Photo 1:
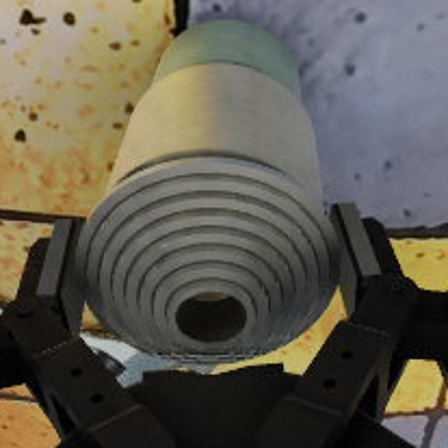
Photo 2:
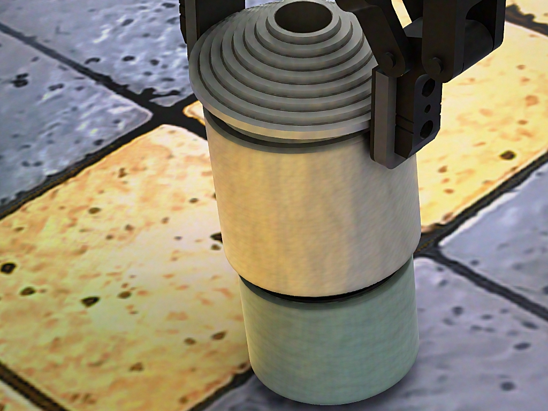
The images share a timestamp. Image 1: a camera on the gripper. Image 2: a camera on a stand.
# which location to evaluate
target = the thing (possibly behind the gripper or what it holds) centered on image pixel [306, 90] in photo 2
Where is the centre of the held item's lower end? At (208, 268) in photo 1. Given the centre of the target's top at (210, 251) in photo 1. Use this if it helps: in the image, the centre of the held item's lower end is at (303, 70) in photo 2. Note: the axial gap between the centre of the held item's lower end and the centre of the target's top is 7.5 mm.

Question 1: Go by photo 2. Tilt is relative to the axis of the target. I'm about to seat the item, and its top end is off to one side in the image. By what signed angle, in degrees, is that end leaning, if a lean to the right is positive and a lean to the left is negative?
4.7°
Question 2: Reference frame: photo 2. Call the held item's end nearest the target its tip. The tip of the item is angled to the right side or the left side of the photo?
It is angled to the left side.
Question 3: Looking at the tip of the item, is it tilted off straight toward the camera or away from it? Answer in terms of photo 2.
Away
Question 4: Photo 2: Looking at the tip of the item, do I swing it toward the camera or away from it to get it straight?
Toward
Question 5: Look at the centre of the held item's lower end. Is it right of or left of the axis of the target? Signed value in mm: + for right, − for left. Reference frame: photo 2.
-0.2
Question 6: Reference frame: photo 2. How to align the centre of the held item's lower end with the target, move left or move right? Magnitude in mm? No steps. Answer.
0.2 mm right
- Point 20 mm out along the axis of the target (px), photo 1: (206, 297)
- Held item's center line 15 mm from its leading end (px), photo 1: (210, 303)
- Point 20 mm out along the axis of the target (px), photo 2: (300, 38)
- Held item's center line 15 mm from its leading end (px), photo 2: (303, 32)
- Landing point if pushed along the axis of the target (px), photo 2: (305, 90)
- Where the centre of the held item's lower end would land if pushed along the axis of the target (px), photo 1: (210, 252)
